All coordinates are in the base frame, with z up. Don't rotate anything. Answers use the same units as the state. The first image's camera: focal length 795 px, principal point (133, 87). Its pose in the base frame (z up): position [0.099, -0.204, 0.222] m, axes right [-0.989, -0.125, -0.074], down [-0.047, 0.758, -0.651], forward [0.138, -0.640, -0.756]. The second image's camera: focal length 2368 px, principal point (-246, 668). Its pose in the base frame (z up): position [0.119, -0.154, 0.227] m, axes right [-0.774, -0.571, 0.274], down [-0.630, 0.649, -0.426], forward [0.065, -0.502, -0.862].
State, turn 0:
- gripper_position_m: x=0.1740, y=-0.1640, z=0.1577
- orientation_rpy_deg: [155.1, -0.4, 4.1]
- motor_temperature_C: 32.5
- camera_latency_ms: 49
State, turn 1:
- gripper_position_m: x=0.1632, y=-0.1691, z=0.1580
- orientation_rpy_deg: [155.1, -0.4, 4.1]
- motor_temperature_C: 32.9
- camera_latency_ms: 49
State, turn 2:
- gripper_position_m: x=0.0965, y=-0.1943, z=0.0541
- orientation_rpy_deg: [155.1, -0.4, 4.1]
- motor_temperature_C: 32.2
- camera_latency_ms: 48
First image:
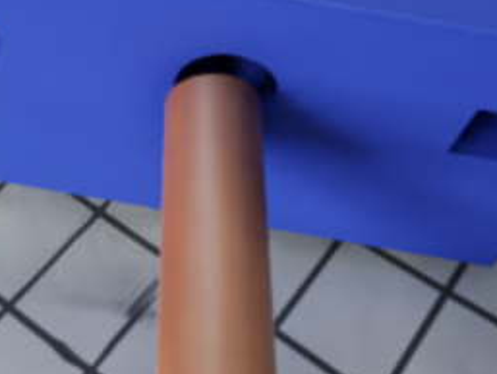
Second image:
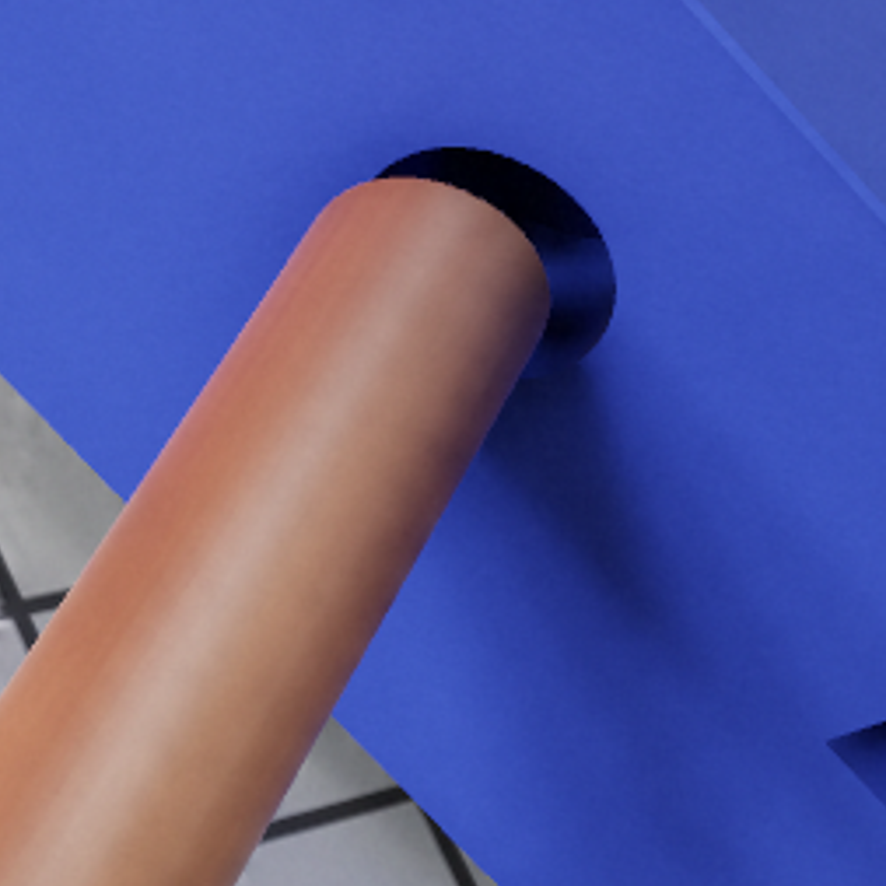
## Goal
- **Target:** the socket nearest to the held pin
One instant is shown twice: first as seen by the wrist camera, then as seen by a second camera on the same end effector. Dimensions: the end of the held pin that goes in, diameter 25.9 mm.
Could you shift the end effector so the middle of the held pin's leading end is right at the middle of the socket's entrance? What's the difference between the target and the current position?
x=-0.0034, y=-0.0024, z=0.0028
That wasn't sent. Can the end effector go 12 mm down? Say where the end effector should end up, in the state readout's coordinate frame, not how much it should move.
x=0.0965, y=-0.1943, z=0.0421
